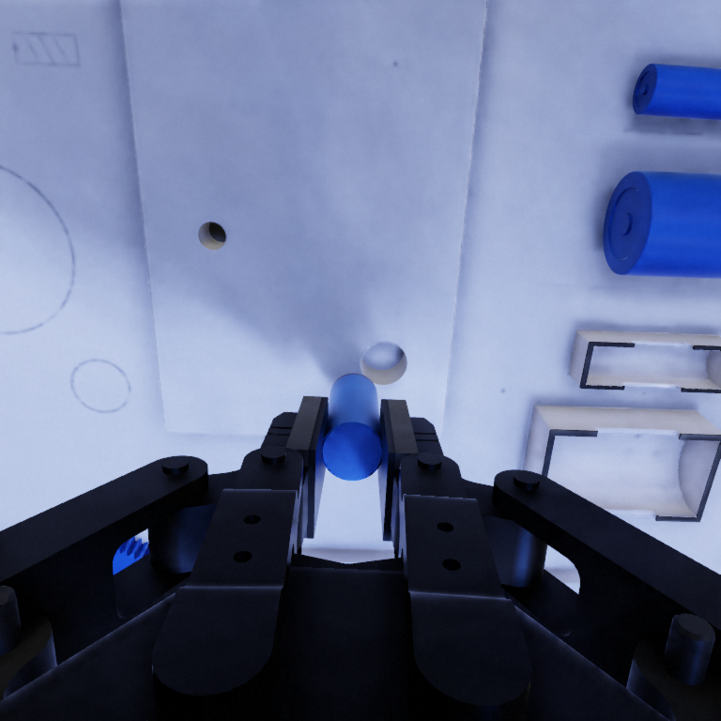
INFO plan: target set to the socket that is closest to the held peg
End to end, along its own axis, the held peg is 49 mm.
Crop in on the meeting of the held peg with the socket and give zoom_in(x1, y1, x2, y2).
zoom_in(230, 330, 460, 560)
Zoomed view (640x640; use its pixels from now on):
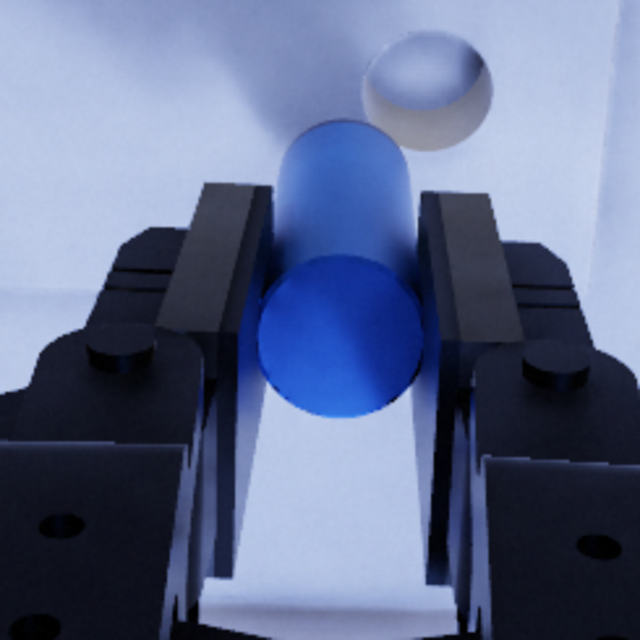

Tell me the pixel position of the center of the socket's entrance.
(427, 92)

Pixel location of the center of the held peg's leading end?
(344, 181)

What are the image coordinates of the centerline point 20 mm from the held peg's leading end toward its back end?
(342, 235)

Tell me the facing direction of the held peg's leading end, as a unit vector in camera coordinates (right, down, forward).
[0.00, -0.24, 0.97]

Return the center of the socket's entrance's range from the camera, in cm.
20.4 cm

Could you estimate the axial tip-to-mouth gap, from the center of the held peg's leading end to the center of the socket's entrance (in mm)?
15

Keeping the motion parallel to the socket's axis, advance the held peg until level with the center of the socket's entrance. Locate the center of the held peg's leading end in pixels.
(345, 130)

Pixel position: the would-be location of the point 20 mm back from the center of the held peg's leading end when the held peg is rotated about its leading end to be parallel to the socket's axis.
(342, 260)

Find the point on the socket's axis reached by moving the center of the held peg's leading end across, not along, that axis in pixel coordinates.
(432, 141)

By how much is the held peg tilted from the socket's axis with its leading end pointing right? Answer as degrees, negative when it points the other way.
0

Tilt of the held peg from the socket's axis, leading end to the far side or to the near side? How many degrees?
8° to the far side

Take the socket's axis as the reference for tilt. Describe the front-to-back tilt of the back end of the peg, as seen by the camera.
Leaning toward the camera

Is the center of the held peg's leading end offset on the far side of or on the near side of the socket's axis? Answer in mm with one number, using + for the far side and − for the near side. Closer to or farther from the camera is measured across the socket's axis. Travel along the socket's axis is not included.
+5

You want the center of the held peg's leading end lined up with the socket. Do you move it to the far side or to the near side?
near side

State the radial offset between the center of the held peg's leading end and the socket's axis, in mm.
12
